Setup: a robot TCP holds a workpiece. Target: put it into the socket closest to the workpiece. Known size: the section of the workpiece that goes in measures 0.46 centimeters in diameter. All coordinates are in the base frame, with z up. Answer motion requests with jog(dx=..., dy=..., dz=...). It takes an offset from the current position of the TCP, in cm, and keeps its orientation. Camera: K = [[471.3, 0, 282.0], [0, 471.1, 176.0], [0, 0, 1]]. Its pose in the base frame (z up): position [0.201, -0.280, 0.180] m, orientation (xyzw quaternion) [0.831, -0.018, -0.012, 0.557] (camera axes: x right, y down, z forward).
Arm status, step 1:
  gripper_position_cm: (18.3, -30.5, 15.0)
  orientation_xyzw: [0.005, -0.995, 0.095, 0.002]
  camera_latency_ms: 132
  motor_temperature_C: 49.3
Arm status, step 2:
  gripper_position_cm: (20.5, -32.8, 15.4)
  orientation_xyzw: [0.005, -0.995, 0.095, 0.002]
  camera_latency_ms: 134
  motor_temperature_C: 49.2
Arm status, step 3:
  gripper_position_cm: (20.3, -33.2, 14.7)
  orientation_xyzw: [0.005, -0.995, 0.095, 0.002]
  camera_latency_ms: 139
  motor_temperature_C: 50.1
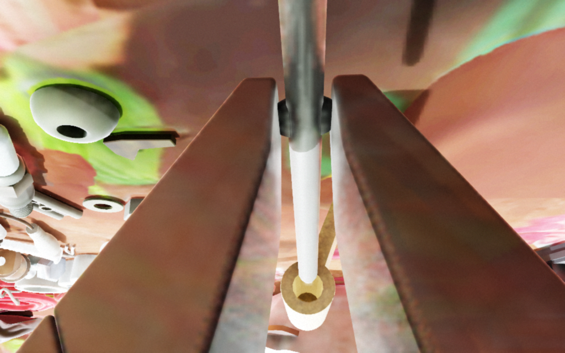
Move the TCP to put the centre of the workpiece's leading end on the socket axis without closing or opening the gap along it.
jog(dx=0.0, dy=0.0, dz=0.0)

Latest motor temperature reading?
50.1 C

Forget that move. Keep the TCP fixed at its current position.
jog(dx=0.0, dy=0.0, dz=0.0)

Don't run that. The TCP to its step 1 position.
jog(dx=-2.0, dy=2.7, dz=0.3)
